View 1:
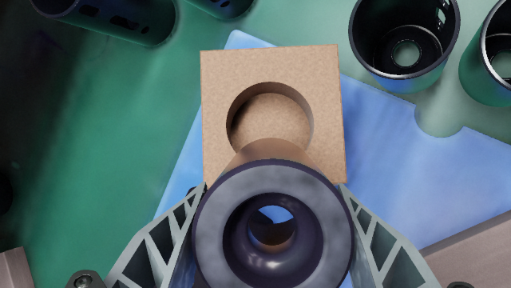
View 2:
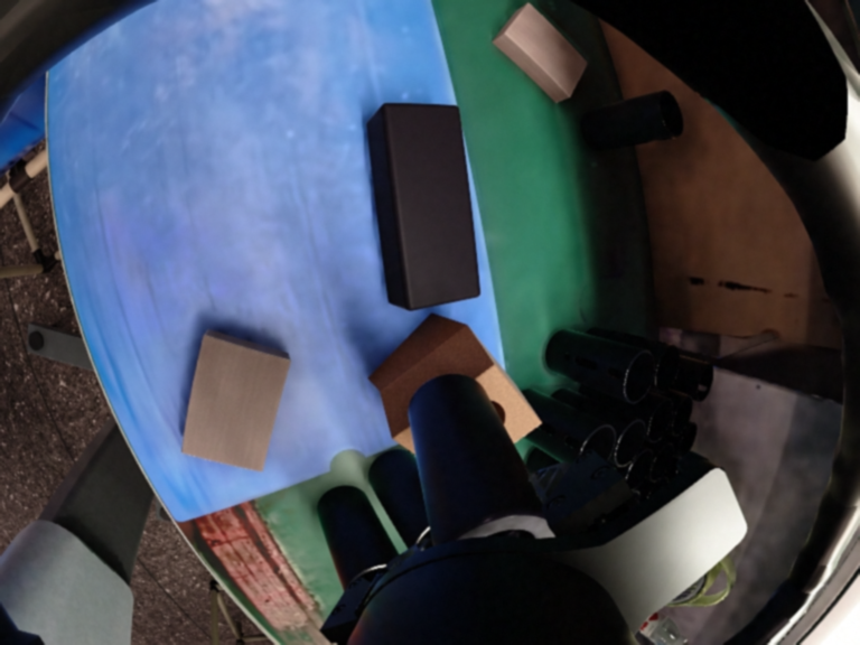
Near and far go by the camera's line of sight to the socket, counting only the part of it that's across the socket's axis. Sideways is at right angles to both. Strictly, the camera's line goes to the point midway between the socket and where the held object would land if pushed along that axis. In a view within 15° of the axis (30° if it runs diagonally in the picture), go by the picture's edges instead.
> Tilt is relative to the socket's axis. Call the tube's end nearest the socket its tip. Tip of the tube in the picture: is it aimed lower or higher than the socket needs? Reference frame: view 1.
higher
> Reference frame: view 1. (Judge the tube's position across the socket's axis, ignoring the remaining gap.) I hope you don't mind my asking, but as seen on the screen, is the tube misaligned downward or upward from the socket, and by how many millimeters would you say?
Downward, 34.8 mm
